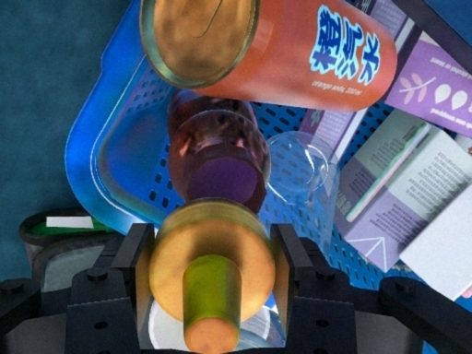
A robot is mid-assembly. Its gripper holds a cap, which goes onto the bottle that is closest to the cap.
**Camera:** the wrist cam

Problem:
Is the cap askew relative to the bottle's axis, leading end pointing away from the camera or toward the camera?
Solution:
away
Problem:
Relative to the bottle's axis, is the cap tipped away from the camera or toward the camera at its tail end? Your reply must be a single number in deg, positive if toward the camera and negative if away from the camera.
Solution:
2
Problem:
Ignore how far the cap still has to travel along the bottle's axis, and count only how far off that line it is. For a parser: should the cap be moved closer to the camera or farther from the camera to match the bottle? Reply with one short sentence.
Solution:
It should be moved closer to the camera.
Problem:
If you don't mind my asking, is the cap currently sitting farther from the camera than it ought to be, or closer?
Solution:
farther
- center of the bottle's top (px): [224, 192]
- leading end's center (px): [212, 248]
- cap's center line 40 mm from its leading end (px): [211, 319]
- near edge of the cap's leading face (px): [204, 196]
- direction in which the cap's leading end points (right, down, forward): [-0.05, -0.34, 0.94]
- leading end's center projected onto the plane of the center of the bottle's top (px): [208, 207]
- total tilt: 3 degrees
